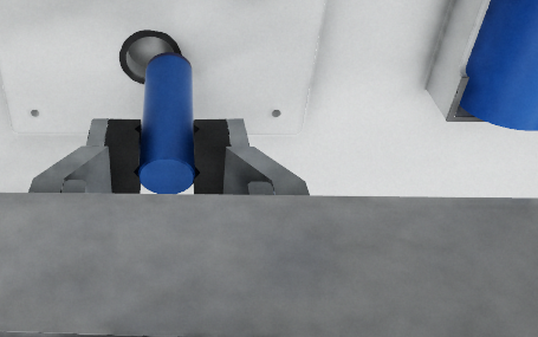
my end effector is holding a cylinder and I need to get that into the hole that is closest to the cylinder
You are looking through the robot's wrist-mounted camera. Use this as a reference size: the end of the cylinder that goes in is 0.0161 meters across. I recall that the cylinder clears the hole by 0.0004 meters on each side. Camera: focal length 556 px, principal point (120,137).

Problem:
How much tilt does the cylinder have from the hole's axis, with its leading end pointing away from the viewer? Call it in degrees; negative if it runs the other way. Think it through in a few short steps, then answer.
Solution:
If it were straight, the cylinder would be seen about 31° from end-on
It's seen about 36° from end-on
Its tail end leans 36 - 31 = 5° away from the viewer, so its leading end points toward the viewer
Final answer: -5
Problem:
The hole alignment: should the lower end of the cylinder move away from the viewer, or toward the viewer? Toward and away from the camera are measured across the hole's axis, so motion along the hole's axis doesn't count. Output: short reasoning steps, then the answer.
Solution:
Leading end at (168,70), hole at (150,58)
Gap along the axis ≈ 3.5 mm
Pushed straight in, it lands at (169,65)
Its miss has a component of 6.0 px away from the viewer
Scale that way ≈ 2.49 px/mm
Offset = 6.0 / 2.49 = 2.4 mm
Final answer: Toward
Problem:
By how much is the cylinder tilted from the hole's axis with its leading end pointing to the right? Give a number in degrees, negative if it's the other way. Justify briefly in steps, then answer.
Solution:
Leading end at (168,70)
30 mm back along its center line: (167,128)
If it were straight, that would be at (167,121)
The difference has a component of 0.4 px to the right
At about 3.28 px/mm, that's 0.4 / 3.28 = 0.1 mm
Its tail end leans asin(0.1 / 30) = 0° that way
Final answer: 0
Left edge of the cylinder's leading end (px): (145,69)
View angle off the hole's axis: 30 degrees
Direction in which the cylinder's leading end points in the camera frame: [0.08, -0.68, 0.73]
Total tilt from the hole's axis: 5 degrees
